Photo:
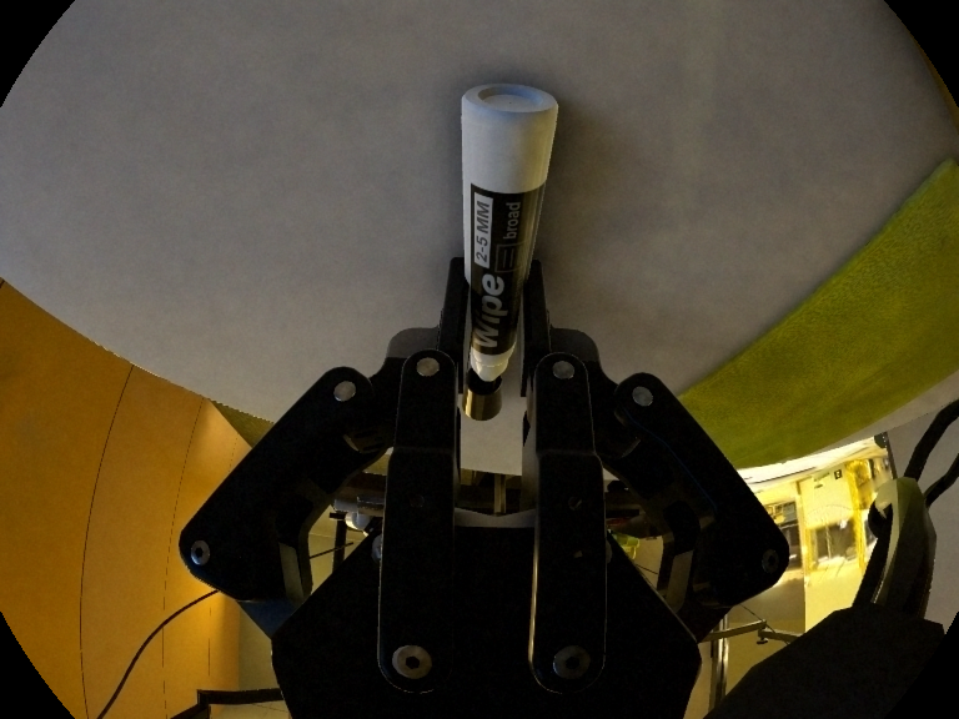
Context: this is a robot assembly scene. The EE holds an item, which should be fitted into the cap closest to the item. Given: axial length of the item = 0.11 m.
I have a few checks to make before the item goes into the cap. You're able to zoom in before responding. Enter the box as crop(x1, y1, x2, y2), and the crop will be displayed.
crop(430, 290, 560, 420)
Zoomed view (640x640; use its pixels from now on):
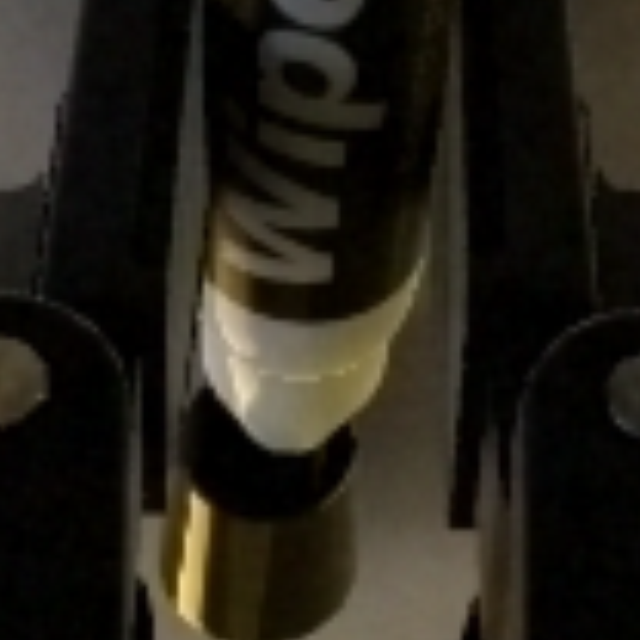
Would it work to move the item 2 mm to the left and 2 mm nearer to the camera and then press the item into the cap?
Yes. It's already straight, so go ahead.
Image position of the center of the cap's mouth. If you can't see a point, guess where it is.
[266, 440]
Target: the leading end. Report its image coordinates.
[288, 409]
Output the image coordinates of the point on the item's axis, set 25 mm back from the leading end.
[304, 245]
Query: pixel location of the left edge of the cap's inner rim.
[179, 432]
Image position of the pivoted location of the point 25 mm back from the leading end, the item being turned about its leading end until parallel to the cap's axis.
[305, 240]
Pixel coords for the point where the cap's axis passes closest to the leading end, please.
[267, 428]
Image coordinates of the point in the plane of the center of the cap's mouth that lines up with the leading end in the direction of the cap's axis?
[287, 422]
